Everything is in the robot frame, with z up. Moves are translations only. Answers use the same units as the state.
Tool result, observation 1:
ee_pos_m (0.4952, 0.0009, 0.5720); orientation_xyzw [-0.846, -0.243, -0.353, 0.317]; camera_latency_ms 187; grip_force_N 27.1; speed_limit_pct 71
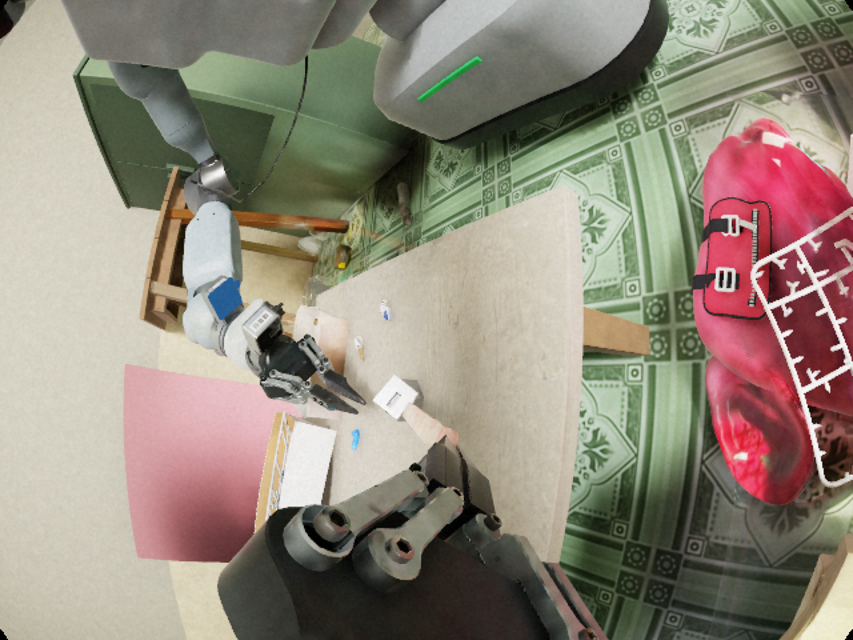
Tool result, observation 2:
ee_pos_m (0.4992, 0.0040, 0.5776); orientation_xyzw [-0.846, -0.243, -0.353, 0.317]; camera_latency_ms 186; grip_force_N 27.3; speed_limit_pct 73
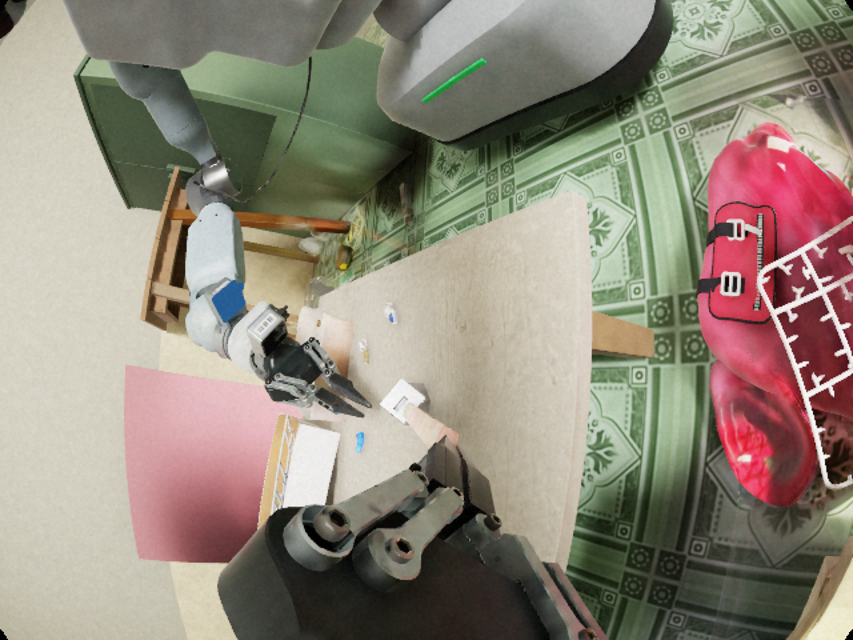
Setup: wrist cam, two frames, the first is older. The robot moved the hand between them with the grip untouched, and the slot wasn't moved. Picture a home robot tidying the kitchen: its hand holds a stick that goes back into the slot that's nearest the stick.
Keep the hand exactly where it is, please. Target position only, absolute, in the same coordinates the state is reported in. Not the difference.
(0.4992, 0.0040, 0.5776)
